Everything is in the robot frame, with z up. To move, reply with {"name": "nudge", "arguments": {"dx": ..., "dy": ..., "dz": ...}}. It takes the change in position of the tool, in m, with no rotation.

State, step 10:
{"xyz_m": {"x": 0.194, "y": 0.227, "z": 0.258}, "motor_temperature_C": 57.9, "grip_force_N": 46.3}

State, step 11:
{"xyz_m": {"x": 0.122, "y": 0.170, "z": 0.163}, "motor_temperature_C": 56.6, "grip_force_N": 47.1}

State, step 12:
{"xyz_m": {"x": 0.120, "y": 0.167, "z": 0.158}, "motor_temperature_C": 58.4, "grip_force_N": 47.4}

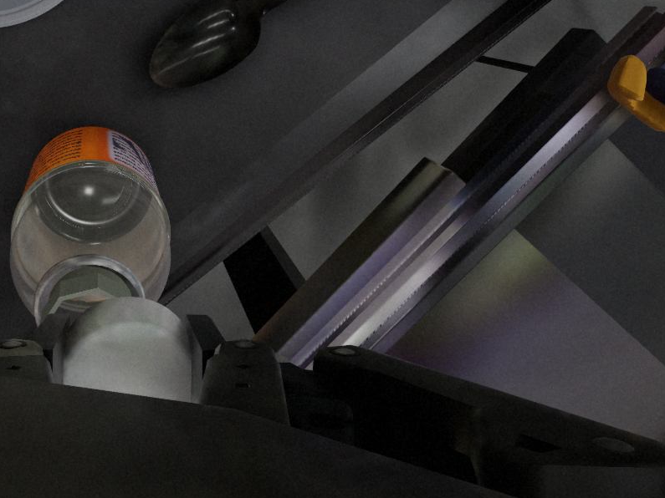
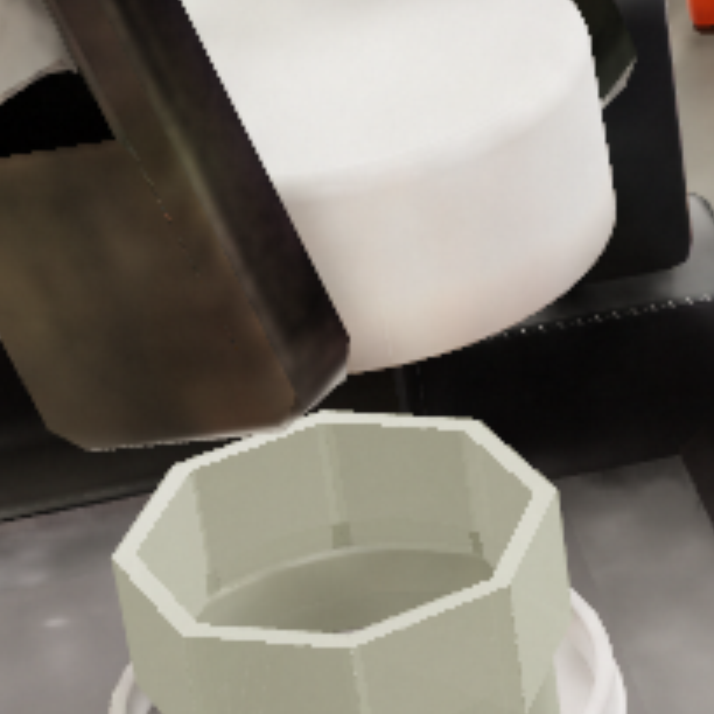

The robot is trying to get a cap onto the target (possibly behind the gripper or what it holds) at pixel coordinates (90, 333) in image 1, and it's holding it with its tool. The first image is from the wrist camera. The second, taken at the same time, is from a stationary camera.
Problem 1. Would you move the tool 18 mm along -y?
{"name": "nudge", "arguments": {"dx": 0.000, "dy": -0.018, "dz": 0.000}}

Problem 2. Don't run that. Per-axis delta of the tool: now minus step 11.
{"x": -0.002, "y": -0.003, "z": -0.005}

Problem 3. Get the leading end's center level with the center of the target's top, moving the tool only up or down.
{"name": "nudge", "arguments": {"dx": 0.000, "dy": 0.000, "dz": -0.015}}
